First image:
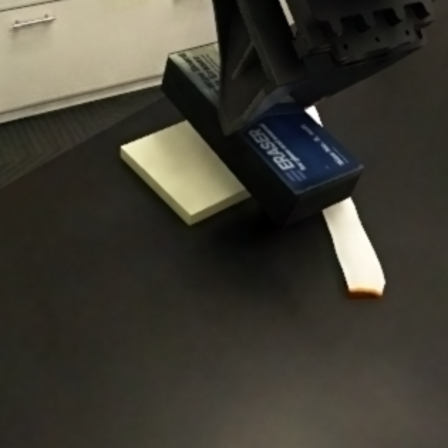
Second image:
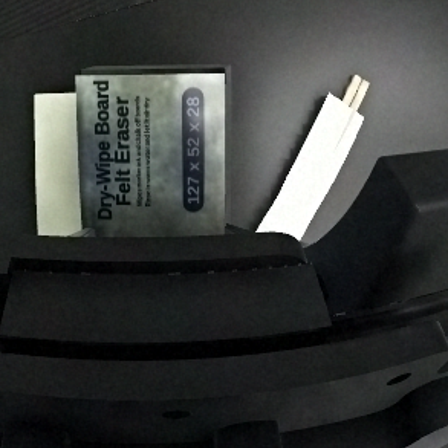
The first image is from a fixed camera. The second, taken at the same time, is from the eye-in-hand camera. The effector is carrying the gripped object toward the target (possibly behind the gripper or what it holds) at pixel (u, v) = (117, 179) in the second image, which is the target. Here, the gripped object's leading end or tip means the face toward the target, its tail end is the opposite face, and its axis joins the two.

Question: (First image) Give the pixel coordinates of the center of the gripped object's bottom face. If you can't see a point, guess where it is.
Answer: (249, 141)
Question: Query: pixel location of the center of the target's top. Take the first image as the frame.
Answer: (203, 156)
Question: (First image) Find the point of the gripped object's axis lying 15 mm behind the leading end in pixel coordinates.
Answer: (256, 122)
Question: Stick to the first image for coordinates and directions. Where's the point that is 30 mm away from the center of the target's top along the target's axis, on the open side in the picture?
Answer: (206, 117)
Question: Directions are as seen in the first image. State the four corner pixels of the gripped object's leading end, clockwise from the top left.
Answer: (159, 89), (225, 71), (350, 199), (279, 229)
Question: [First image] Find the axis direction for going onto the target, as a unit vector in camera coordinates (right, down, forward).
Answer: [0.04, 0.70, 0.71]
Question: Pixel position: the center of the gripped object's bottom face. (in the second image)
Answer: (164, 222)
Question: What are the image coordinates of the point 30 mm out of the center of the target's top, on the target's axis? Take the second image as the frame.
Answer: (102, 184)
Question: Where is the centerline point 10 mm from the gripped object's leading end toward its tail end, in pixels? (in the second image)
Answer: (163, 231)
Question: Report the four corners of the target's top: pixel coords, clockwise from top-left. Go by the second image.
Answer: (33, 93), (203, 85), (209, 265), (38, 262)
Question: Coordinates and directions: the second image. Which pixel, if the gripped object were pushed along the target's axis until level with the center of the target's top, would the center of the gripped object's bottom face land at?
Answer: (167, 217)
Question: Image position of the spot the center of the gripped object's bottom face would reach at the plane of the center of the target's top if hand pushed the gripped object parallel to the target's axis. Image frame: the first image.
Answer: (247, 158)
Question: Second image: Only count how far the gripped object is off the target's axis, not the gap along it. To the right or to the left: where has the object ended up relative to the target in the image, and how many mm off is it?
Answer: To the right, 22 mm
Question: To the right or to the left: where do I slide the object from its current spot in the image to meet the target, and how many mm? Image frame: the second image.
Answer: To the left, 22 mm
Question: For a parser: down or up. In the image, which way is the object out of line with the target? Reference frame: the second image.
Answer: down
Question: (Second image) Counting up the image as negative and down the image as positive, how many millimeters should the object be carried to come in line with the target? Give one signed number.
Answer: -17 mm
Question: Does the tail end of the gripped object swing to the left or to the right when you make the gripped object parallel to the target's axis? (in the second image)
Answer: left
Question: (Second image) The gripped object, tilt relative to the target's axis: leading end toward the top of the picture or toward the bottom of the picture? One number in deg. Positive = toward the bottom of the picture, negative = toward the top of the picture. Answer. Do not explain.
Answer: -10
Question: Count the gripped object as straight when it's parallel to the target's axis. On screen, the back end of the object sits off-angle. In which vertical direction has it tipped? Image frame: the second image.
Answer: Down
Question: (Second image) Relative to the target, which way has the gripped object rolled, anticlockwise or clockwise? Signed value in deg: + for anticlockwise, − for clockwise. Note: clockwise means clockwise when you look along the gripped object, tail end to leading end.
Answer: -2
